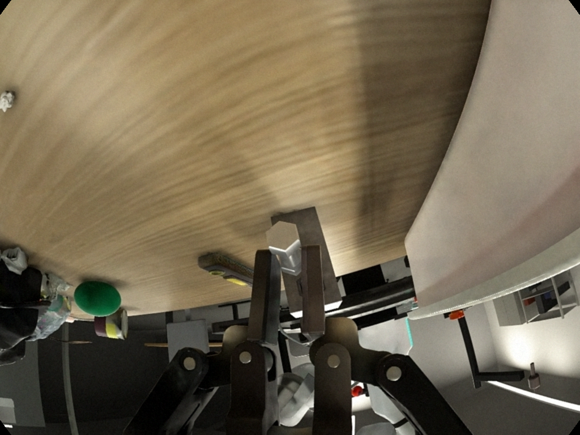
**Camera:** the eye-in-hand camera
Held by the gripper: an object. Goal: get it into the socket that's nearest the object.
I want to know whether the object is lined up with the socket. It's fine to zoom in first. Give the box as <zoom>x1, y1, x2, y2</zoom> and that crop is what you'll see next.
<zoom>250, 220, 350, 320</zoom>
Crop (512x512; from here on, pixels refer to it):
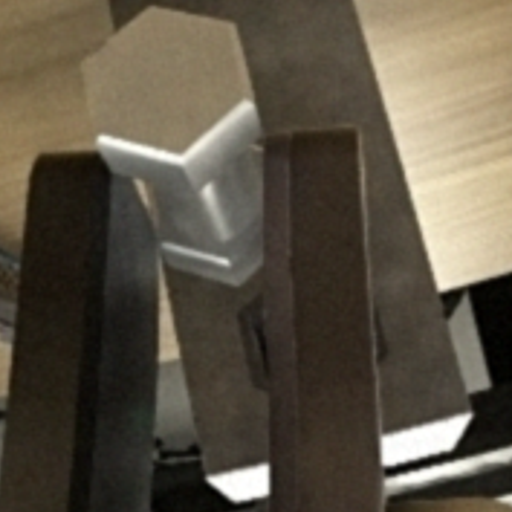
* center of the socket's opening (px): [312, 334]
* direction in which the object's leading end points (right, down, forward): [0.15, 0.49, 0.86]
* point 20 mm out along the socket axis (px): [305, 295]
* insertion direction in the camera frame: [0.12, 0.47, 0.88]
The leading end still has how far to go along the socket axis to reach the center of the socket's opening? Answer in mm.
Unclear when looking along the axis: about 29 to 46 mm. A side view would help.
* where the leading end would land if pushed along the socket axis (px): [256, 311]
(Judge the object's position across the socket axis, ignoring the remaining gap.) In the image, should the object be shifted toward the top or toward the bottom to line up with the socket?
Toward the bottom
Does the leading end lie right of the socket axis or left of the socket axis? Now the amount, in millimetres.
left, 6.7 mm
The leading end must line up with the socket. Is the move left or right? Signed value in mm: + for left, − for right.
-6.7
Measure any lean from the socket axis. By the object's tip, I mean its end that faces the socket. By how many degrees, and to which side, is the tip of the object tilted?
2° to the right
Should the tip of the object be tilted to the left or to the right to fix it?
The tip should be tilted to the left.
